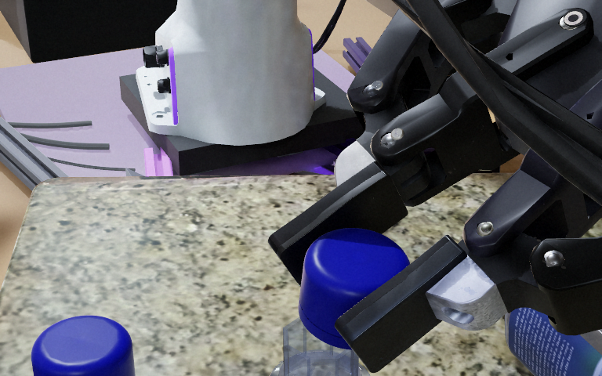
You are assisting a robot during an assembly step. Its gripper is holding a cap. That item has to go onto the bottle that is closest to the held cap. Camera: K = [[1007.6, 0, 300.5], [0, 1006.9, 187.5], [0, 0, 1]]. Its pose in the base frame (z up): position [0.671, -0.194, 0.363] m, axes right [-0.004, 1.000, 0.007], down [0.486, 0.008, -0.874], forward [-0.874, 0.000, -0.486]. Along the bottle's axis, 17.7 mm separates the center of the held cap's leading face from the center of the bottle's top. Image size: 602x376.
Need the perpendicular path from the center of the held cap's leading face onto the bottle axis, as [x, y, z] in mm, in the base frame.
[-12.5, -7.7, 0.0]

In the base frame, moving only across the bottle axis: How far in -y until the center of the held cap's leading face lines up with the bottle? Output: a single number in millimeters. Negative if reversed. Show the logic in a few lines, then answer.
Move right ≈ -8.2 mm, along [0.04, 1.00, 0.00]
Move away from the camera ≈ 12.2 mm, along [-1.00, 0.04, 0.00]
y: -8.2 × 1.0 + 12.2 × 0.04 = -7.7 mm
=> 7.7

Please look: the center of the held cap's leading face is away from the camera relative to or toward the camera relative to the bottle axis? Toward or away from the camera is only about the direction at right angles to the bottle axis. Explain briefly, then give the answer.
Lower end at [350, 312], bottle at [320, 335]
Gap along the axis ≈ 17.7 mm
Pushed straight on, it lands at [348, 362]
Its miss has a component of 25.9 px toward the camera
Scale that way ≈ 2.13 px/mm
Offset = 25.9 / 2.13 = 12.2 mm
=> Toward

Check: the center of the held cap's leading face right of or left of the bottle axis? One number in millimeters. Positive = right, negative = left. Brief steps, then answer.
Lower end at [350, 312], bottle at [320, 335]
Gap along the axis ≈ 17.7 mm
Pushed straight on, it lands at [348, 362]
Its miss has a component of 28.1 px right
Scale that way ≈ 3.41 px/mm
Offset = 28.1 / 3.41 = 8.2 mm
=> 8.2

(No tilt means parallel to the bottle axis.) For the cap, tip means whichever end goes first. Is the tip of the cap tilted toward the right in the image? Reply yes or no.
no

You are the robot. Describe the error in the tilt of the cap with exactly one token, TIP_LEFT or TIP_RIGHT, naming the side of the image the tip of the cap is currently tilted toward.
TIP_LEFT

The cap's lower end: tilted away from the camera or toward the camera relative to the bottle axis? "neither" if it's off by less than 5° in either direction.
Away

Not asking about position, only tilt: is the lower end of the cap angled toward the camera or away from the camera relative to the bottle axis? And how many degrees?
Away, 8°

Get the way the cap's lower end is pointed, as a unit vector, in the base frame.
[-0.15, -0.09, -0.99]
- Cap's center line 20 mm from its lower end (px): [359, 258]
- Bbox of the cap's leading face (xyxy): [298, 276, 401, 351]
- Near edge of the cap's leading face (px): [348, 350]
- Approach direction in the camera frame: [-0.01, 0.87, 0.49]
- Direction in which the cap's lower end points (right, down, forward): [-0.10, 0.79, 0.61]
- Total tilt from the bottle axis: 10°
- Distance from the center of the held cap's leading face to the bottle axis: 14.7 mm
